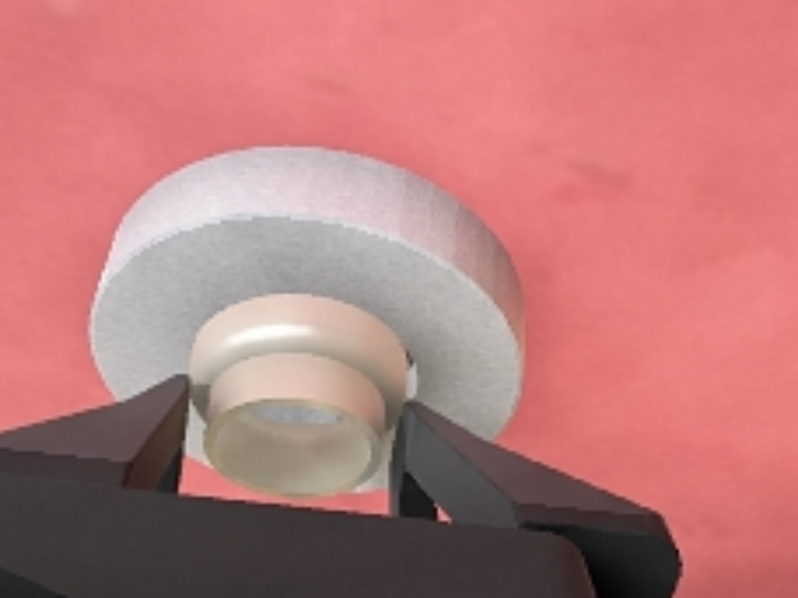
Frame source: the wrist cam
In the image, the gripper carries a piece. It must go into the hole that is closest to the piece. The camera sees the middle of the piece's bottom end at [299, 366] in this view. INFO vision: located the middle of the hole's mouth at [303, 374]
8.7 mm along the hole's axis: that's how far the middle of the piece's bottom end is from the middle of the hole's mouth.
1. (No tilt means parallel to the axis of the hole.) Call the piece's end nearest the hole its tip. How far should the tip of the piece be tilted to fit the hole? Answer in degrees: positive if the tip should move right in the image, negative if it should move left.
+4°
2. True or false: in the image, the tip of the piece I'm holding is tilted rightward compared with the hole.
False
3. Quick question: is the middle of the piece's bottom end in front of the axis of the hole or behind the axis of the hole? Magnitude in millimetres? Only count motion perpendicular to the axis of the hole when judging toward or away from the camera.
13 mm in front
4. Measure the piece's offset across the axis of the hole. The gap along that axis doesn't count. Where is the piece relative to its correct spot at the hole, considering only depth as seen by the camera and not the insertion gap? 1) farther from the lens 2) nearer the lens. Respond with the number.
2
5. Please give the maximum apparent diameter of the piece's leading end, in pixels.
217
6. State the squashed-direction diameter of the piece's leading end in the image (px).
134
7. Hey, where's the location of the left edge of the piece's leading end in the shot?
[191, 354]
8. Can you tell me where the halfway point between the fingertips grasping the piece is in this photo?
[292, 420]
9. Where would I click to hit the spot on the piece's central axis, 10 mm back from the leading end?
[296, 412]
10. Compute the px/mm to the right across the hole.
5.3
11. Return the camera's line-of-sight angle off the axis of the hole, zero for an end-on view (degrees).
52
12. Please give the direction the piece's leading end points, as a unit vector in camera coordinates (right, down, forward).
[0.04, -0.82, 0.58]
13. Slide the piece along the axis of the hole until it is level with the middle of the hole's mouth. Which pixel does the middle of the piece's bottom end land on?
[306, 329]
